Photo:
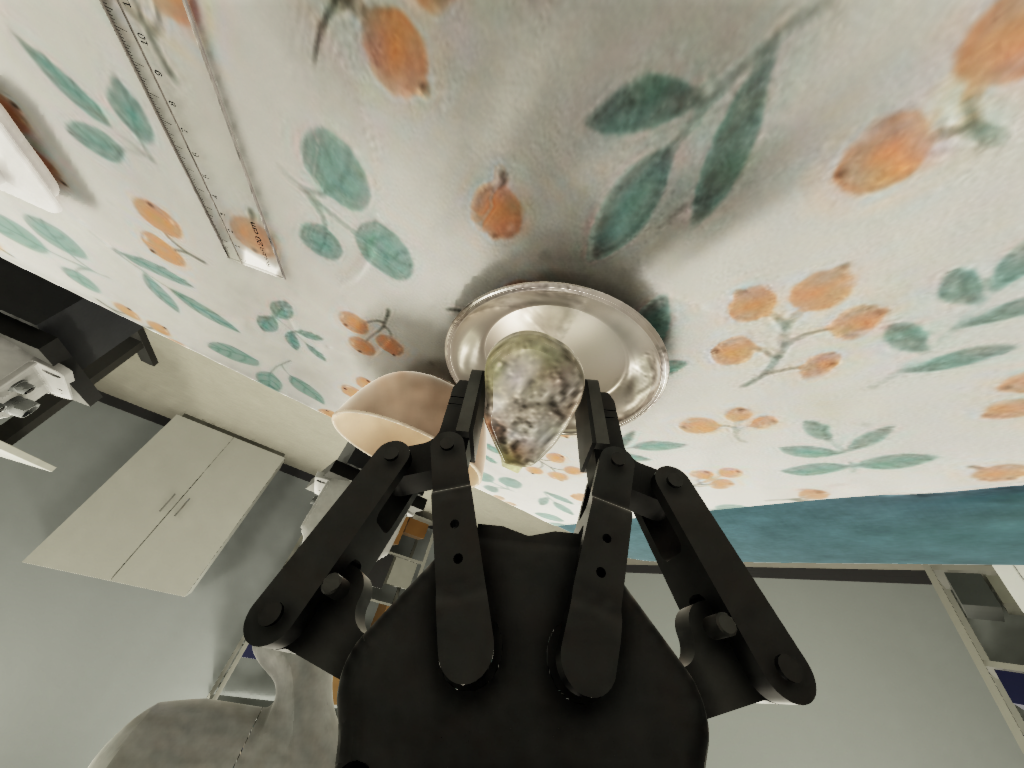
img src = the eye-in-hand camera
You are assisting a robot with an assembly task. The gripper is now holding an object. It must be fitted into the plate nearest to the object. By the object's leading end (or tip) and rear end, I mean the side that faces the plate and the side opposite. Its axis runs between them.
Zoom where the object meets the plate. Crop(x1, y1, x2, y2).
crop(250, 0, 800, 550)
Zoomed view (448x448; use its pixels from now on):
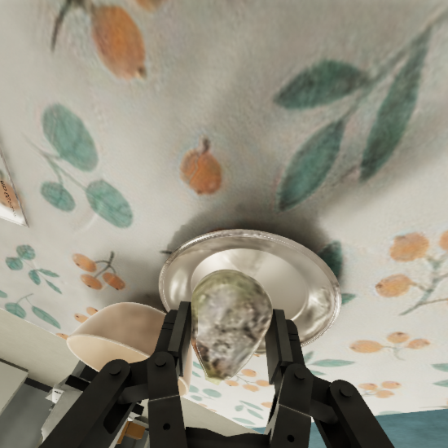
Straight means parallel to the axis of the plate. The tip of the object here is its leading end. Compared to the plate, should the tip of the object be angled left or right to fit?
Right.
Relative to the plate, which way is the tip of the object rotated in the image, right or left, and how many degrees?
Left, 7 degrees
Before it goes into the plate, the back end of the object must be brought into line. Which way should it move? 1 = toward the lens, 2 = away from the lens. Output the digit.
2
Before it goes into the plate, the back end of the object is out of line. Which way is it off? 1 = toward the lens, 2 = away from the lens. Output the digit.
1
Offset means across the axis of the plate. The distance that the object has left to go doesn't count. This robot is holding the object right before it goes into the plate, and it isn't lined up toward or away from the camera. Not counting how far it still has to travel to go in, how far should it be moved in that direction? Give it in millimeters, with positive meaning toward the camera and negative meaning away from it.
-29.1 mm
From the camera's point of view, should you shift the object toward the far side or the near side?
The far side
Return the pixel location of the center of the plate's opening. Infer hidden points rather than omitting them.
[243, 308]
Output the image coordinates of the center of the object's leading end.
[228, 327]
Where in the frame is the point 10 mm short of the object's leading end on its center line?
[228, 338]
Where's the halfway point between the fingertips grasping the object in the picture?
[229, 321]
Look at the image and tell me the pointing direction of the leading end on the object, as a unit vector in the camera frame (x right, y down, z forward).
[0.06, -0.61, 0.79]
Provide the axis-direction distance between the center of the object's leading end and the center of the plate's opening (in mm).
41.5
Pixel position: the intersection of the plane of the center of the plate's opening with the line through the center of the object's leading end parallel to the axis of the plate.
[238, 281]
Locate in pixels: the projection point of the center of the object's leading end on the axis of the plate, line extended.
[235, 353]
